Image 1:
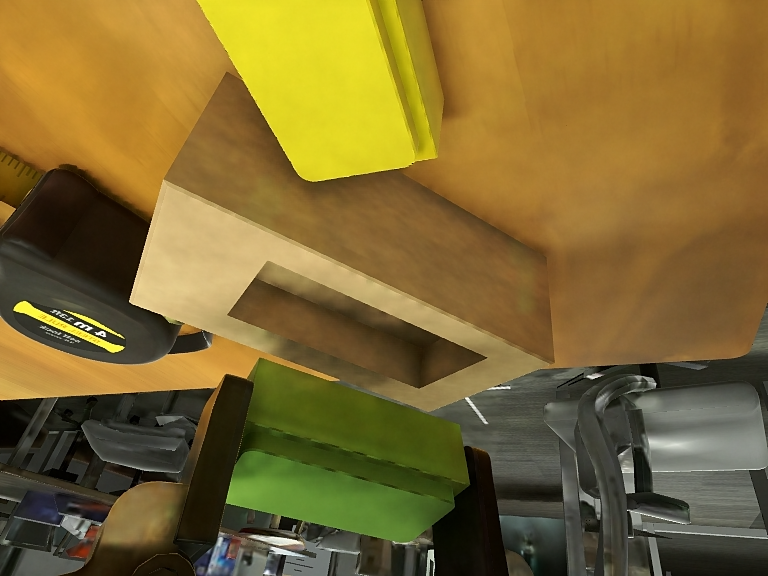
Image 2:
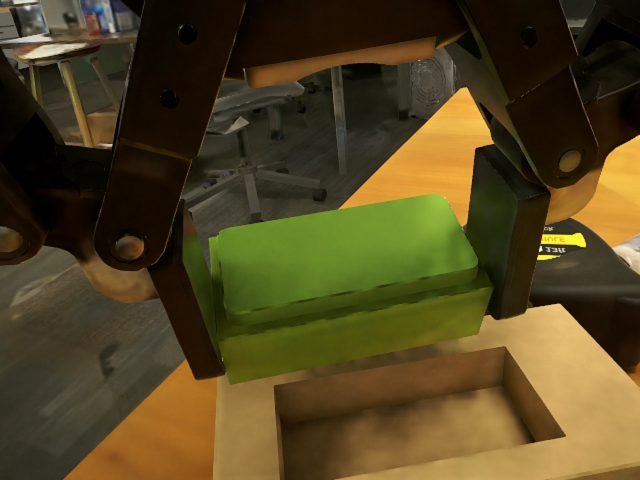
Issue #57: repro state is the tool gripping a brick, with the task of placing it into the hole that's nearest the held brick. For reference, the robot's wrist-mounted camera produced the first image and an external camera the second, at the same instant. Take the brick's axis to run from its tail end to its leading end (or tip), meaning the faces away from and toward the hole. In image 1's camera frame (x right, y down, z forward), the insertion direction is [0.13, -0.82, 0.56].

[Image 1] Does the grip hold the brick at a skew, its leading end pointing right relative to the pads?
yes
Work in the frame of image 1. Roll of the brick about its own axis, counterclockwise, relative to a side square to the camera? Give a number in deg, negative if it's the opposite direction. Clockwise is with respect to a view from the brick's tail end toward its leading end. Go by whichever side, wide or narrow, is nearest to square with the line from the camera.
-25
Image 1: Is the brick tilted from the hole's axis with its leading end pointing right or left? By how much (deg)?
left, 7°
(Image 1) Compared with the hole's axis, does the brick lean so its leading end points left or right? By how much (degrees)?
left, 7°
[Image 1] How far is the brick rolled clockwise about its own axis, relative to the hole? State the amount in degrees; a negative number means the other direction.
-3
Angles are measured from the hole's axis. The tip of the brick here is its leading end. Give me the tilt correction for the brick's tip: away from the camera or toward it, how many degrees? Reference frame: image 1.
Toward the camera, 18°
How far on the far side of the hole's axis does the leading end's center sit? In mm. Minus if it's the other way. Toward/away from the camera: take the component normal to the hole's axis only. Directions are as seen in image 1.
25
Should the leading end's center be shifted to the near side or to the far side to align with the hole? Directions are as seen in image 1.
near side
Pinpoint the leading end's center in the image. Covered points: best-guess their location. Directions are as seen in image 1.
(342, 423)
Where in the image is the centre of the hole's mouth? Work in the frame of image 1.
(357, 336)
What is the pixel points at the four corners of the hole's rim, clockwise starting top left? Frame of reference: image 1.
(266, 259), (488, 357), (419, 389), (227, 315)
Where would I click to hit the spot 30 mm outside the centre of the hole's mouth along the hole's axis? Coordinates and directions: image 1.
(336, 447)
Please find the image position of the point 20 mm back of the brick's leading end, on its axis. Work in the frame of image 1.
(339, 487)
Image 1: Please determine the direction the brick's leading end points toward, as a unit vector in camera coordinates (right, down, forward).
[-0.03, -0.62, 0.78]
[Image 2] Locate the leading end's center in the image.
(343, 308)
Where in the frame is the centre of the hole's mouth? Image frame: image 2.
(406, 408)
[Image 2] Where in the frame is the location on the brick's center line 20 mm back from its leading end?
(343, 259)
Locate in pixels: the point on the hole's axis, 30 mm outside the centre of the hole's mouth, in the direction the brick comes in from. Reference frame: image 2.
(403, 308)
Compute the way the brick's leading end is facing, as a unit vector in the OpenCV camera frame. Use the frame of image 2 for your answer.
[0.03, 0.68, 0.73]
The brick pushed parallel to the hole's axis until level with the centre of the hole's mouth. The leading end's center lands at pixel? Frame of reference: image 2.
(347, 355)
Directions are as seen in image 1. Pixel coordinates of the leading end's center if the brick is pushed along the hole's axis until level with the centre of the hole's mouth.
(351, 373)
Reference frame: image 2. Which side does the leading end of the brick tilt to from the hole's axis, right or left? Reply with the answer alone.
left
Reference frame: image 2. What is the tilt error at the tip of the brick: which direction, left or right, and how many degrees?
Left, 4°
